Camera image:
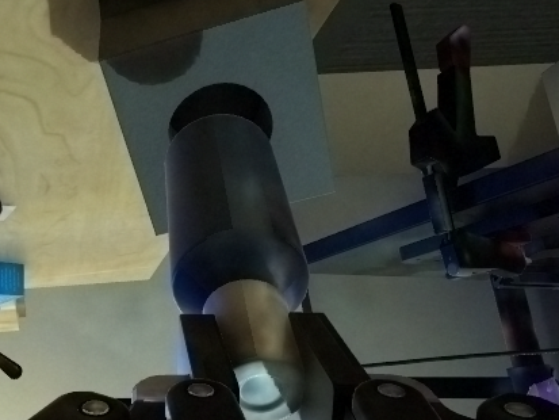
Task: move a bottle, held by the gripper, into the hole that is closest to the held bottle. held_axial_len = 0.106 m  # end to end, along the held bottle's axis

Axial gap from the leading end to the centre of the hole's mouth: 31.4 mm
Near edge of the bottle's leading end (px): [205, 113]
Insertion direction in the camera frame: [0.04, -0.54, 0.84]
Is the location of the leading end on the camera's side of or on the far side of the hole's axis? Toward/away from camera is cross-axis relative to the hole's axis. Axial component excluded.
Camera's side
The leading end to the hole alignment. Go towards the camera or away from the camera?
Away
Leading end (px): [217, 158]
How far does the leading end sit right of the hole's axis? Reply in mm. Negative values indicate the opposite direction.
-3.3
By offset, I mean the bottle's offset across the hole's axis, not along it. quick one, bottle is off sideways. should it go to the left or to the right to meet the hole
to the right
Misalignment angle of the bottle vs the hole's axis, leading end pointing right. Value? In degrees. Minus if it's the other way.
+1
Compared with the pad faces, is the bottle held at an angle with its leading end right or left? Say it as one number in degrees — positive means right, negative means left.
0
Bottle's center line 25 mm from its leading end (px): [226, 197]
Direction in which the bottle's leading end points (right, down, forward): [0.05, -0.55, 0.83]
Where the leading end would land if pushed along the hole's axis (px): [208, 119]
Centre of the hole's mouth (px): [220, 130]
